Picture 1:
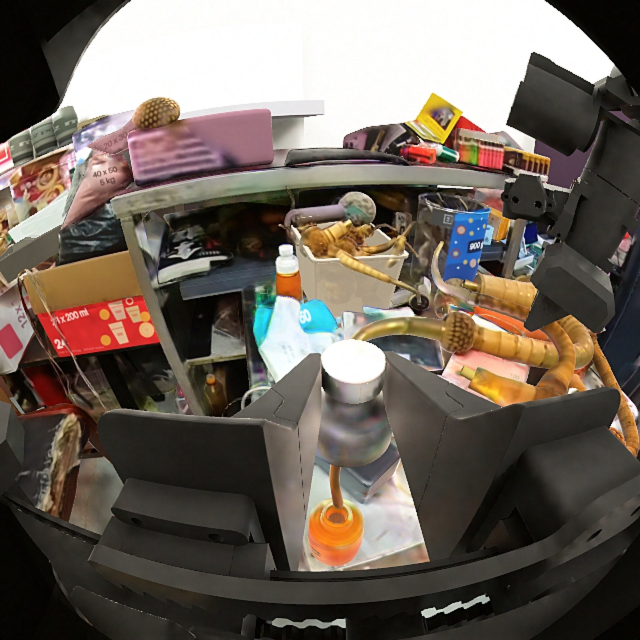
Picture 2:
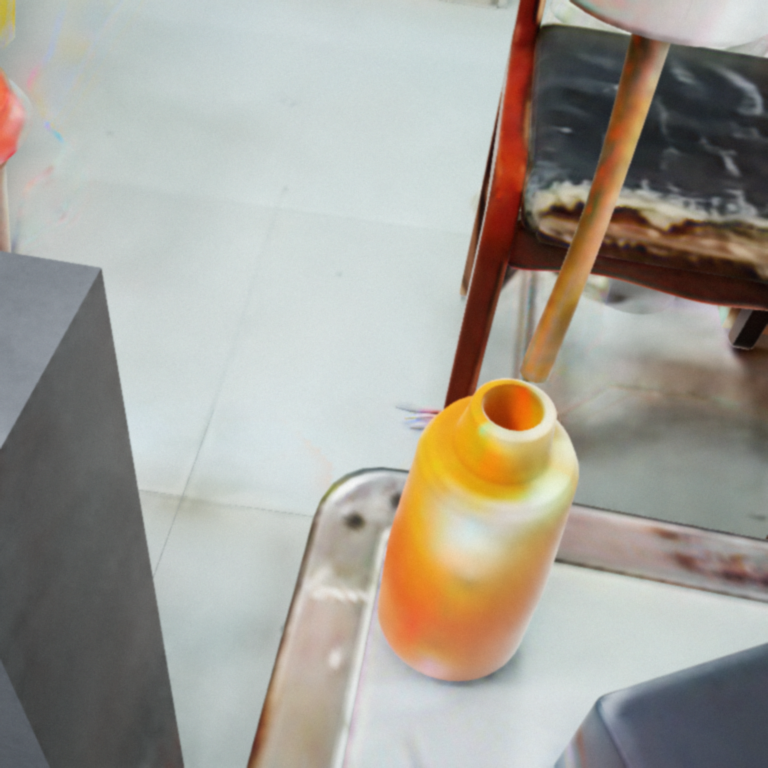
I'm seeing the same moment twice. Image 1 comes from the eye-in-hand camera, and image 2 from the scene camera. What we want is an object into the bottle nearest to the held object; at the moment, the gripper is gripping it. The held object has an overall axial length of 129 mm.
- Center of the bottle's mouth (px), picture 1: (337, 513)
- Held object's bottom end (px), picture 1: (338, 504)
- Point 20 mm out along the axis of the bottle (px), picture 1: (337, 504)
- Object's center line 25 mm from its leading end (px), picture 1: (339, 489)
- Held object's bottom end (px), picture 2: (533, 375)
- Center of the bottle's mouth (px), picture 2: (513, 407)
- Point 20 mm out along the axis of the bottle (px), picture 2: (532, 347)
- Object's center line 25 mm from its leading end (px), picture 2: (563, 292)
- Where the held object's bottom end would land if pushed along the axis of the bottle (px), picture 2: (522, 412)
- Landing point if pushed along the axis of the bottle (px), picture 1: (337, 510)
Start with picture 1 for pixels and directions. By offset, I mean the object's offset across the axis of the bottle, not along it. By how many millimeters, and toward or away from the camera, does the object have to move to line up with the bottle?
2.2 mm toward the camera.
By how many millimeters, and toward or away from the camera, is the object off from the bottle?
2.2 mm away from the camera.
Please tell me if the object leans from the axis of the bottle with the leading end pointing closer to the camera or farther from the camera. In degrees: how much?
2 degrees closer
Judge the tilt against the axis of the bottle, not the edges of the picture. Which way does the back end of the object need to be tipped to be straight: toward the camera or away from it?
The back end needs to be tipped toward the camera.
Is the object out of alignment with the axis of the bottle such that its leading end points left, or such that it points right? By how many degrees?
0 degrees
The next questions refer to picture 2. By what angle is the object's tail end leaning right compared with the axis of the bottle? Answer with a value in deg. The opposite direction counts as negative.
2
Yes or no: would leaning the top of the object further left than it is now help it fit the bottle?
yes
